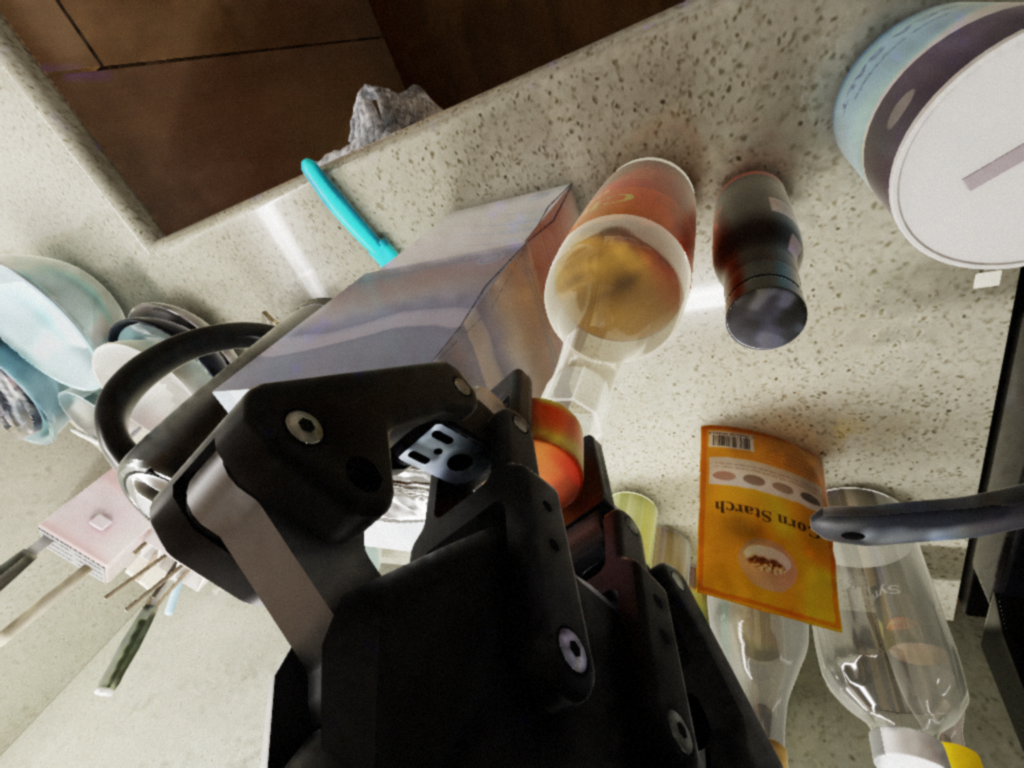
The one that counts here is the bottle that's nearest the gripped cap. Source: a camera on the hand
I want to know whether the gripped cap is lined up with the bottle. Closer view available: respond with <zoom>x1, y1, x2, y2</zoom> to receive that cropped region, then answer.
<zoom>470, 290, 660, 480</zoom>
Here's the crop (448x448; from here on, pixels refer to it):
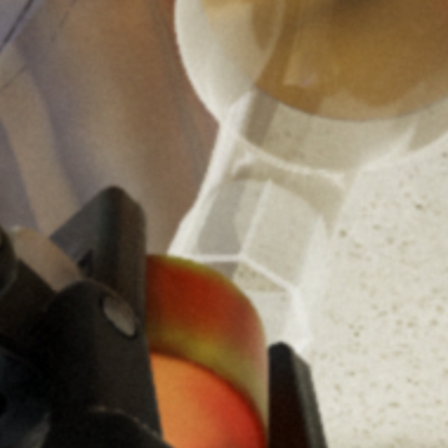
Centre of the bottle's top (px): (229, 315)
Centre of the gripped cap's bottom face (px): (159, 341)
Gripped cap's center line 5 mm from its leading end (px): (156, 362)
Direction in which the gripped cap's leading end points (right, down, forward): [0.15, -0.50, 0.85]
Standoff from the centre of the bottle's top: 13.2 mm
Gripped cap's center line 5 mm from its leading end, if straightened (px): (149, 365)
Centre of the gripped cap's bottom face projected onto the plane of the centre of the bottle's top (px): (184, 283)
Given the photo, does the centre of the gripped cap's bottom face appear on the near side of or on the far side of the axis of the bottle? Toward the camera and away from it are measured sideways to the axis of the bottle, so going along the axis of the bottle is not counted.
Near side
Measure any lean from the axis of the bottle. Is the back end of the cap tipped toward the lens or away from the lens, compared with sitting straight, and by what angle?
Toward the lens, 11°
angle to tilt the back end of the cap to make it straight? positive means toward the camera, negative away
-11°
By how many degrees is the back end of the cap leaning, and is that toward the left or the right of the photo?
8°, toward the right.
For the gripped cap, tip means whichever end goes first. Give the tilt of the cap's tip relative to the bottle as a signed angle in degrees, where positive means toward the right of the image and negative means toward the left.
-8°
